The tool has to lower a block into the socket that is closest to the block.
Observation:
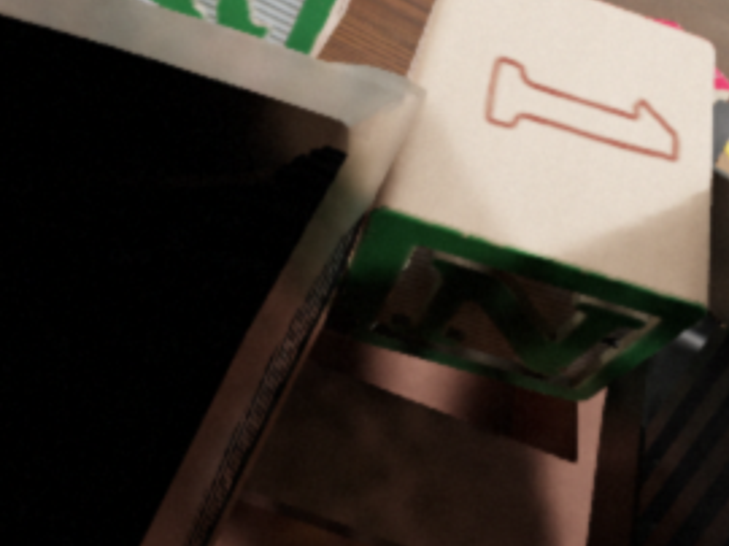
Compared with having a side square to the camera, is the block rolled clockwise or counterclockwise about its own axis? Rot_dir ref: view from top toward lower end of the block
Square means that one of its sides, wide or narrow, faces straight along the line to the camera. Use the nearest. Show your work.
Across its lower end, its midline runs from (362, 206) to (598, 278)
Square to the camera, that would run from (382, 171) to (586, 317)
So it's rolled about 20° counterclockwise
=> Counterclockwise
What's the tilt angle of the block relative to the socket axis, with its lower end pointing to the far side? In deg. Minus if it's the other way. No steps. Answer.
23
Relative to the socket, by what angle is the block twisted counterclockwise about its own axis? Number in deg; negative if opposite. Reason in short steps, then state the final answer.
Across its lower end, its midline runs from (362, 206) to (598, 278)
Matched to the socket, that would run from (364, 201) to (597, 284)
So it's rolled about 3° counterclockwise
=> 3
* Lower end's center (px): (483, 243)
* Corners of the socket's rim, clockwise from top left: (355, 139), (578, 241), (577, 465), (271, 344)
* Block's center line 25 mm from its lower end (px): (556, 137)
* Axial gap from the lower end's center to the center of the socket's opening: 8.1 mm
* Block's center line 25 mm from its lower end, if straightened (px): (591, 85)
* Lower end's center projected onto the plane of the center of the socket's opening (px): (453, 287)
